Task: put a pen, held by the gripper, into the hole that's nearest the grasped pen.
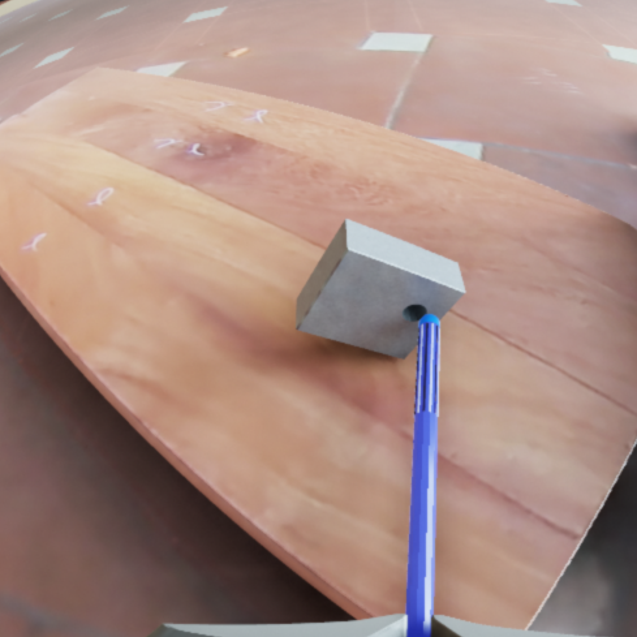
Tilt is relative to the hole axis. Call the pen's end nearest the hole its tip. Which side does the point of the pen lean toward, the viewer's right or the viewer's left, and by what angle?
The viewer's right, 10°

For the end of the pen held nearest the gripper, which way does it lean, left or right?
left

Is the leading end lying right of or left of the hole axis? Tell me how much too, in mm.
Right, 4 mm

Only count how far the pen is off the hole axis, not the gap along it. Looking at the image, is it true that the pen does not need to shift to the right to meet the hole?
Yes

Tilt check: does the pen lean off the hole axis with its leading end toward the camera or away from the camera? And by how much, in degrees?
Away, 3 deg

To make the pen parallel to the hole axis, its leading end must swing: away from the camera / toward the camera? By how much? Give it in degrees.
Toward, 3 deg

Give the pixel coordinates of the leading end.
(429, 319)

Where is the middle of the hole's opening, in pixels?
(414, 313)

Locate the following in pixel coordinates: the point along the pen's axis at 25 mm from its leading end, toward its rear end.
(427, 382)

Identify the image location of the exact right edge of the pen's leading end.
(440, 318)

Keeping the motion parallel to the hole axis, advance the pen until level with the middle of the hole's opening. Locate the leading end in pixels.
(427, 311)
